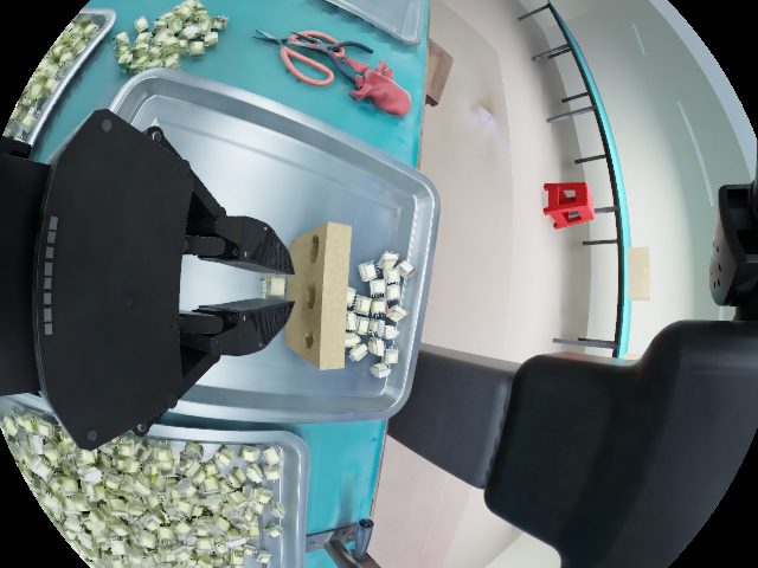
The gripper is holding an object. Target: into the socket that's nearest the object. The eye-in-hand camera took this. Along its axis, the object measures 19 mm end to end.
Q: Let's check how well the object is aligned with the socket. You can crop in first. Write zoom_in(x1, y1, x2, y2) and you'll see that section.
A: zoom_in(220, 240, 340, 360)
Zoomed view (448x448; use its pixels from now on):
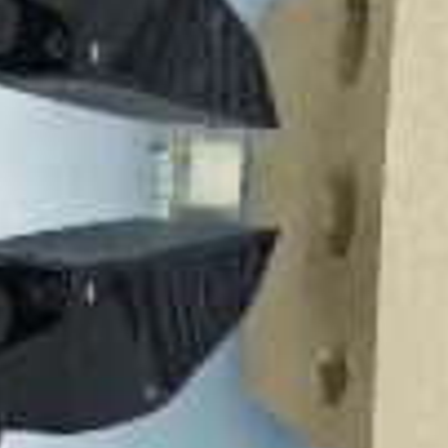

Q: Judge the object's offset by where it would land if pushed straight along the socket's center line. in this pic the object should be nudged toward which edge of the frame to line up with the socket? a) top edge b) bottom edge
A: b

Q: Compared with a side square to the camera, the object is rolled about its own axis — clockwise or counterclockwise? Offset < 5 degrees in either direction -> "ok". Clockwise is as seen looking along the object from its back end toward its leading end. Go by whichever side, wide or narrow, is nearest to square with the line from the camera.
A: ok

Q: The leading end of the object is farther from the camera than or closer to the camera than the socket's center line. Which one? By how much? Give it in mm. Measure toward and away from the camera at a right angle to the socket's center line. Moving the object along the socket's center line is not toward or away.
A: Unclear from this view: probably between 2.0 mm farther and 13.0 mm farther. I'd look again from closer, or from another side.

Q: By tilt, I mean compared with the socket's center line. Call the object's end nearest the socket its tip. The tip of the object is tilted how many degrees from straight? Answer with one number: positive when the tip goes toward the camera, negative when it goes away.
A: -8°

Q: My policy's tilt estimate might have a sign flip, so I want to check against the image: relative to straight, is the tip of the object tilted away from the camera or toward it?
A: The tip is tilted away from the camera.
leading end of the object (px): x=237, y=176
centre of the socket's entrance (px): x=340, y=202
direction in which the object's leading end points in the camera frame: [0.73, 0.06, 0.68]
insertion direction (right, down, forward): [0.82, 0.07, 0.56]
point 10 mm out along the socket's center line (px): x=289, y=199
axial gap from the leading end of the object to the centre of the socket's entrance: 18.1 mm
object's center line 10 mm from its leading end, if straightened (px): x=186, y=173
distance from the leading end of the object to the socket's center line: 8.7 mm
